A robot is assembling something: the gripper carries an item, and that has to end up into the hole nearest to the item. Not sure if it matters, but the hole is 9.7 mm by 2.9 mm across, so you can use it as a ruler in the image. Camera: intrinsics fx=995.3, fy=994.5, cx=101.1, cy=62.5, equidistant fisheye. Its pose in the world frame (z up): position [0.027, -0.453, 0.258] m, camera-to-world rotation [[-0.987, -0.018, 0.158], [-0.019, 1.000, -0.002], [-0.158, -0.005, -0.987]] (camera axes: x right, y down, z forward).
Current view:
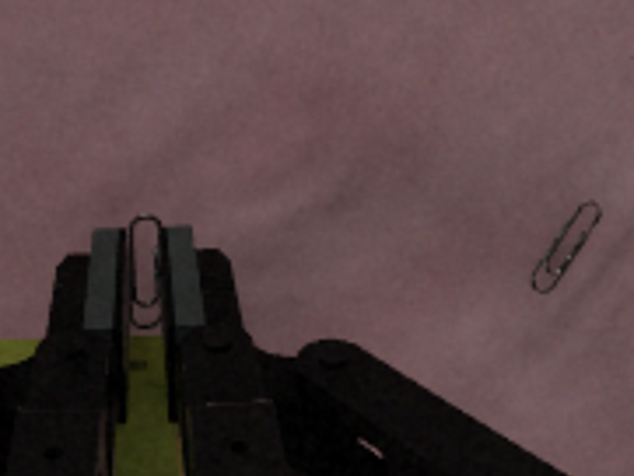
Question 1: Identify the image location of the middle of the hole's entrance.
(125, 365)
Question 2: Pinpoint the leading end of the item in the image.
(147, 328)
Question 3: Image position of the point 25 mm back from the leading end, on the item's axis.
(143, 229)
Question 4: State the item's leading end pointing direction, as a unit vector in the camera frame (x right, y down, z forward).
[0.05, 0.93, 0.36]
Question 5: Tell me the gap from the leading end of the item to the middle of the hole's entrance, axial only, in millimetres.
2.3 mm
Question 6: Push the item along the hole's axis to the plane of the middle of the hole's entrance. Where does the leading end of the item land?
(148, 337)
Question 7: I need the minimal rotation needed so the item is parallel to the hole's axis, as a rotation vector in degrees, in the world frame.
[-1, 2, 4]
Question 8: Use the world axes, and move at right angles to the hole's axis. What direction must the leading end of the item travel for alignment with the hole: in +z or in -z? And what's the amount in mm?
+z, 8.9 mm
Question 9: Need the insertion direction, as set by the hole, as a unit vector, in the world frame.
[-0.09, 0.92, -0.38]
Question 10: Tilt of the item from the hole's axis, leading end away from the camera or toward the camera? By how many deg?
0°
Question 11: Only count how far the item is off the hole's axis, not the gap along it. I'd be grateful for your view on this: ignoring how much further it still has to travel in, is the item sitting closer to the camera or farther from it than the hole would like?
farther
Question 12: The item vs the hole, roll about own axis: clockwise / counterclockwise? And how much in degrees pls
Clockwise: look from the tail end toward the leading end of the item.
Unclear from this view: probably between 1° clockwise and 34° counterclockwise. I'd look again from closer, or from another side.
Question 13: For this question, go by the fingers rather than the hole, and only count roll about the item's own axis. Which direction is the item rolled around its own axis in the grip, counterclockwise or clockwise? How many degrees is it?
Can't tell exactly from this view: somewhere between 5° clockwise and 30° counterclockwise. I'd look again from closer, or from another side.
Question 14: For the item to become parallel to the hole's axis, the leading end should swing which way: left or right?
right
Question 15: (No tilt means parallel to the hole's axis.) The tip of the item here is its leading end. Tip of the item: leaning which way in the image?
Left
